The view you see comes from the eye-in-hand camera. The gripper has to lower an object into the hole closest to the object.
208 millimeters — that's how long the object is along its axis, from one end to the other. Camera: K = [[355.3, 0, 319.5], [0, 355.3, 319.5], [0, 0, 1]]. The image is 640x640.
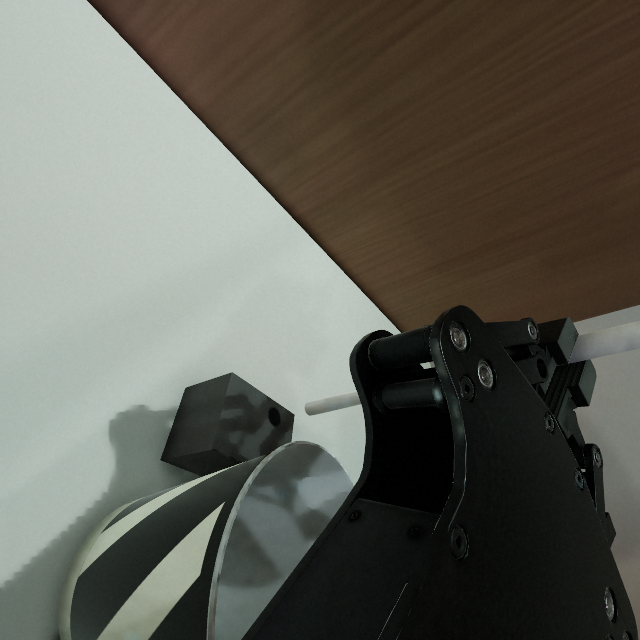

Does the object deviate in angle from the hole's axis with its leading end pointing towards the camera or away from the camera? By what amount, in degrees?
15° away

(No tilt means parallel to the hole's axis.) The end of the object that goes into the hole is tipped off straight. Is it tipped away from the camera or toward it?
away

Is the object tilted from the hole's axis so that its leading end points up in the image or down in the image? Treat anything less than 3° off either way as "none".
none

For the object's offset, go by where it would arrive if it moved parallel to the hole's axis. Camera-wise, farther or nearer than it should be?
Farther

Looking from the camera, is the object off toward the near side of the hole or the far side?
Far side
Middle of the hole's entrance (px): (274, 416)
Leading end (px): (309, 408)
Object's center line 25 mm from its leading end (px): (340, 401)
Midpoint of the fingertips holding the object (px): (555, 348)
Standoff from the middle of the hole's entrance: 21.4 mm
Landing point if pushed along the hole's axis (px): (280, 415)
